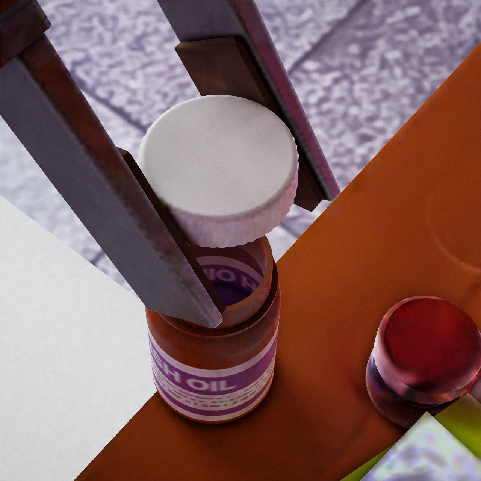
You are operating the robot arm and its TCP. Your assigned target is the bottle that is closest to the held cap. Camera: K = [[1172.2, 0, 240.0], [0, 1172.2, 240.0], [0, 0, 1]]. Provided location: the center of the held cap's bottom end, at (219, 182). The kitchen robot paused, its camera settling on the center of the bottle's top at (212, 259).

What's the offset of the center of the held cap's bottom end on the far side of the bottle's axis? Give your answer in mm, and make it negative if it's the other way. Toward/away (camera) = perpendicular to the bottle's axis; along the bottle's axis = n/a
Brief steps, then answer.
Leading end at (219, 182), bottle at (212, 259)
Gap along the axis ≈ 30.5 mm
Pushed straight on, it lands at (218, 248)
Its miss has a component of 11.3 px farther from the camera
Scale that way ≈ 3.36 px/mm
Offset = 11.3 / 3.36 = 3.4 mm
Final answer: 3.4
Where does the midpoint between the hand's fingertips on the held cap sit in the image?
(243, 248)
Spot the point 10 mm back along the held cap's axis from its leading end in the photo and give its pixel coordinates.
(218, 156)
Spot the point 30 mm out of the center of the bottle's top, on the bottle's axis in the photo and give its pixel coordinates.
(212, 195)
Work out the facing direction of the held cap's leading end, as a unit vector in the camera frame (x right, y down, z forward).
[0.00, 0.54, 0.84]
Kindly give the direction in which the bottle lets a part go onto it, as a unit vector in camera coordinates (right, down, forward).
[-0.02, 0.51, 0.86]
